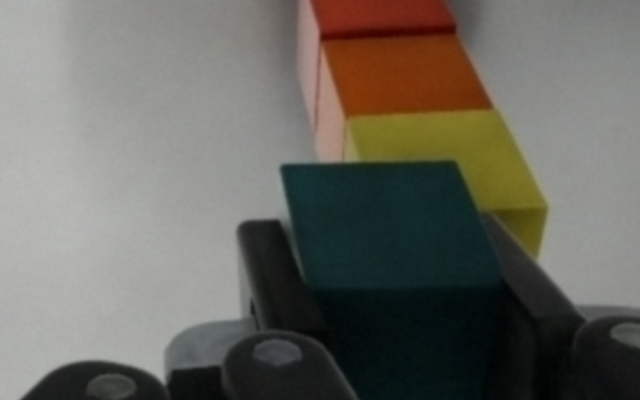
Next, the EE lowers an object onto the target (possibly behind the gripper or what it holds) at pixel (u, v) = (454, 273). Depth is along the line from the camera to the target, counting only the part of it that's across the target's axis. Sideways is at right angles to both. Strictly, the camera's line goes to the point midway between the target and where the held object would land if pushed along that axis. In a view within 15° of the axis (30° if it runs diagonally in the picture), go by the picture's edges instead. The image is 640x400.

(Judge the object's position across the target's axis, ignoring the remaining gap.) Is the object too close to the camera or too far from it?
Too close

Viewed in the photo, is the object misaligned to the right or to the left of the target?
Left

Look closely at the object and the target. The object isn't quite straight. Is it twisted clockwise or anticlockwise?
clockwise
